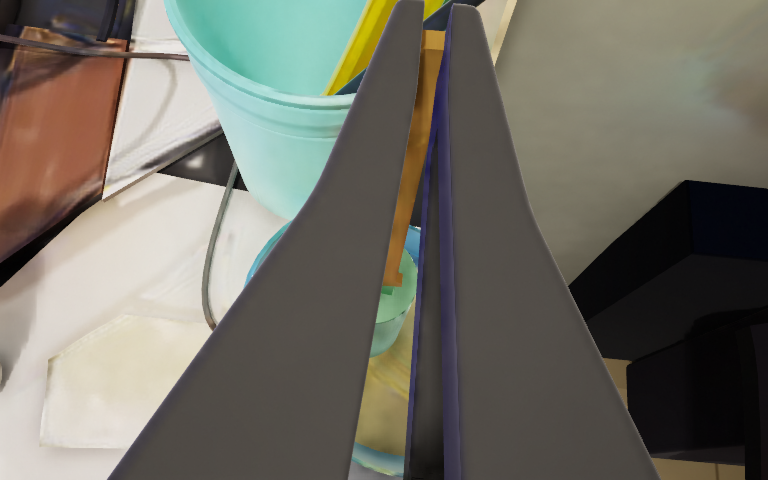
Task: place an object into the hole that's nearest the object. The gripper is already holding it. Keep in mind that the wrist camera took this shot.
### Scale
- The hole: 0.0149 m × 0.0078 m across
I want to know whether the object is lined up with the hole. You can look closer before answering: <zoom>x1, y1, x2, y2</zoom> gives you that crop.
<zoom>330, 220, 460, 350</zoom>
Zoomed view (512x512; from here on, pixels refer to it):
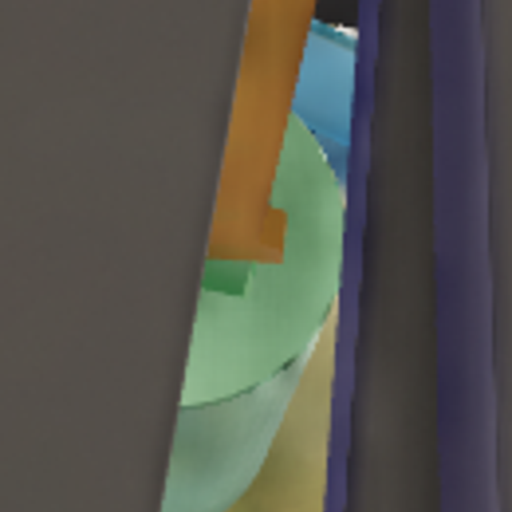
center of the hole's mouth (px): [164, 228]
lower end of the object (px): [216, 239]
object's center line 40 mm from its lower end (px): [249, 46]
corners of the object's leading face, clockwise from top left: [149, 215], [285, 224], [283, 264], [146, 254]
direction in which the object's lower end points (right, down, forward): [-0.05, 0.34, 0.94]
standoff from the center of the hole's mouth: 6.2 mm
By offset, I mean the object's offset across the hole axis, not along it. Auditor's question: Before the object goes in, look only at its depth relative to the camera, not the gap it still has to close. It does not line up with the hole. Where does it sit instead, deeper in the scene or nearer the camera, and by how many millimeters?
Nearer the camera, 1.7 mm
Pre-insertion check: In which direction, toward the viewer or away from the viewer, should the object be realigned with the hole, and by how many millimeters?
Away from the viewer, 1.7 mm
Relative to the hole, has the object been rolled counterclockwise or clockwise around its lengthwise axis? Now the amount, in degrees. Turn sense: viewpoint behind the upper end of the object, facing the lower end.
counterclockwise, 9 degrees
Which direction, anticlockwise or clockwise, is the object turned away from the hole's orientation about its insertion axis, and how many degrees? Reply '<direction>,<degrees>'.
anticlockwise,9
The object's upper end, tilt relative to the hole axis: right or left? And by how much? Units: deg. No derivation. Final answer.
left, 1 degree
